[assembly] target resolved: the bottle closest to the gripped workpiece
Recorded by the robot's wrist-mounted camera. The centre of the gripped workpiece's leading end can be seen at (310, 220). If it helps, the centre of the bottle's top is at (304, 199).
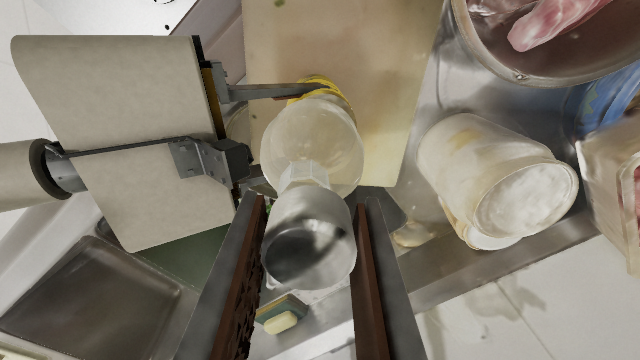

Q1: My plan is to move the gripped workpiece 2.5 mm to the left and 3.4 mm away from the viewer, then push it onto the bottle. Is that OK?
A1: Yes. It's already straight, so go ahead.
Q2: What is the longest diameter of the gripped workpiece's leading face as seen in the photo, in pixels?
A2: 81
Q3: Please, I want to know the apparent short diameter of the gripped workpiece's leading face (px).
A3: 63
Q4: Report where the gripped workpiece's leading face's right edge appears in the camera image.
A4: (350, 221)
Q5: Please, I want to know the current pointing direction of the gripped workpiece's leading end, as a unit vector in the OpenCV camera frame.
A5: [-0.01, -0.50, 0.87]
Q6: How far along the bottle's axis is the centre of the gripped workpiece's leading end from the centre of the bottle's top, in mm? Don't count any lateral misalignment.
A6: 18.0 mm
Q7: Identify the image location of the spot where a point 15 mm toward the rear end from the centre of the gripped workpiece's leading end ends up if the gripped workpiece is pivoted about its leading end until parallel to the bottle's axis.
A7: (310, 250)
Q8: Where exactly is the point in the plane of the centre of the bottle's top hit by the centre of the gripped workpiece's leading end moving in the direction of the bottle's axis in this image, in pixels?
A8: (310, 193)
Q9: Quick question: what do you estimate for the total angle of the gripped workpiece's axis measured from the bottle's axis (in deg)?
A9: 1
